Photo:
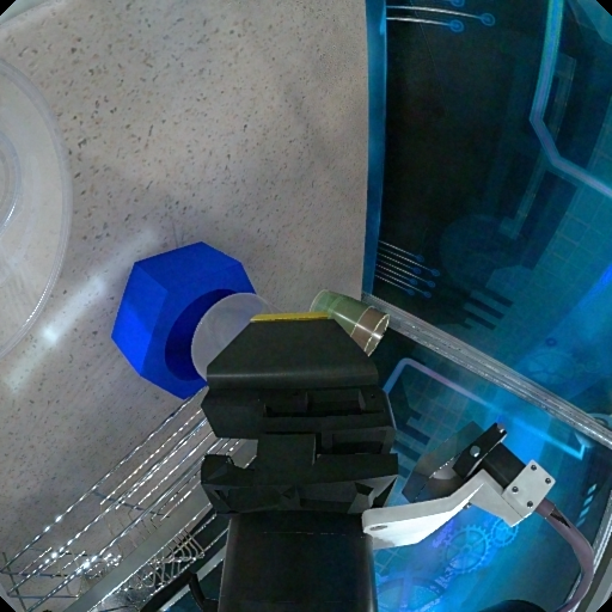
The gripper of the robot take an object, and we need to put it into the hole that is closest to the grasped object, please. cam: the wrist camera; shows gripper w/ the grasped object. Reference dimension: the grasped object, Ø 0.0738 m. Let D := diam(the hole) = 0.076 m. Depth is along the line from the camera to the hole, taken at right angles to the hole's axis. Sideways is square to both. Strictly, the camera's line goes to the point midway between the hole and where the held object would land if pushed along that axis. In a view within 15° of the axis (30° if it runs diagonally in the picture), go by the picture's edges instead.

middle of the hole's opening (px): [209, 337]
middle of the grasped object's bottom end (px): [236, 340]
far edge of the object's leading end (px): [262, 361]
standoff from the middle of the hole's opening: 12 mm
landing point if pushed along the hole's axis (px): [225, 332]
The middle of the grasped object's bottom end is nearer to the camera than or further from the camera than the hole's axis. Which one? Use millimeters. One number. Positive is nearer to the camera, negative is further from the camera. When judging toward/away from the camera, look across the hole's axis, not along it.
-13
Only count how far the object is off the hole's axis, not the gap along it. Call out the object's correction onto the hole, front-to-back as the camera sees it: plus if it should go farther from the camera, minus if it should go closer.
-13 mm
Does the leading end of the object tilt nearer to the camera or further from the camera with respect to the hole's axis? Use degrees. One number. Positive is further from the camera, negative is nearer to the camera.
15
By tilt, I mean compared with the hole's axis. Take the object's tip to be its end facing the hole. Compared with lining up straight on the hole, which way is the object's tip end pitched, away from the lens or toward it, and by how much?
Away from the lens, 15°
